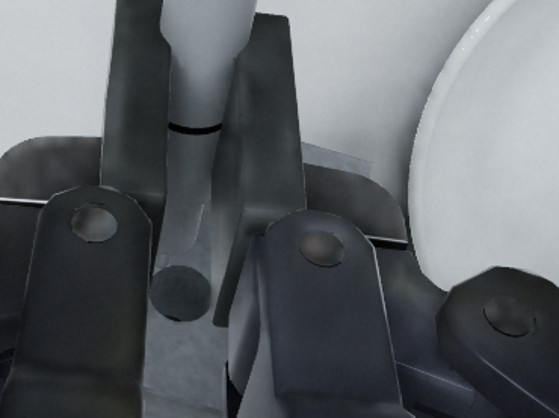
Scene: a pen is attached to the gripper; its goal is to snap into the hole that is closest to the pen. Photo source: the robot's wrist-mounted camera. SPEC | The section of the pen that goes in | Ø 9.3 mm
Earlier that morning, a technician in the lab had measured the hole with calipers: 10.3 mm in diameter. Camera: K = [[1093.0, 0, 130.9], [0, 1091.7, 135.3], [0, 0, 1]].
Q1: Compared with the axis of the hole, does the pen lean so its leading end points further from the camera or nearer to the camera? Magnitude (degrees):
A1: 10.2° nearer
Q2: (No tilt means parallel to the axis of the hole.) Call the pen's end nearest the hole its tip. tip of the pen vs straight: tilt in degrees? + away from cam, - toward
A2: -10.2°
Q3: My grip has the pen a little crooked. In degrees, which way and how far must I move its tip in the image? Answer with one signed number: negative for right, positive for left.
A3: 4.4°
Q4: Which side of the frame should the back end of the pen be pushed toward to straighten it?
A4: Right
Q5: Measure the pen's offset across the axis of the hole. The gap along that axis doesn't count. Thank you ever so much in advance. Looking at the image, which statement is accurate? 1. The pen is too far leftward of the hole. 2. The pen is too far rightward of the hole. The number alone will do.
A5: 1
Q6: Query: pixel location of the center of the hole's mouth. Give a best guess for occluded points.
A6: (180,293)
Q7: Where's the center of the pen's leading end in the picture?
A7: (159,266)
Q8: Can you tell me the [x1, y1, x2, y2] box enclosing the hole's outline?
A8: [149, 265, 212, 321]
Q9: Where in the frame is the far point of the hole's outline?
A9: (188,266)
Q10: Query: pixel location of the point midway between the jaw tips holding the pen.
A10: (193,62)
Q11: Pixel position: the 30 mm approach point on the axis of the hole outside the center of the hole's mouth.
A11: (215,187)
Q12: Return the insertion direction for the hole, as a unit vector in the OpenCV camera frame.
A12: [-0.13, 0.60, 0.79]
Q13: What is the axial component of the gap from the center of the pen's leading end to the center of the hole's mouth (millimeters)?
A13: 6.2
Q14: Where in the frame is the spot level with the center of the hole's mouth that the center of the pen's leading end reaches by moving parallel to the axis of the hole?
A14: (154,285)
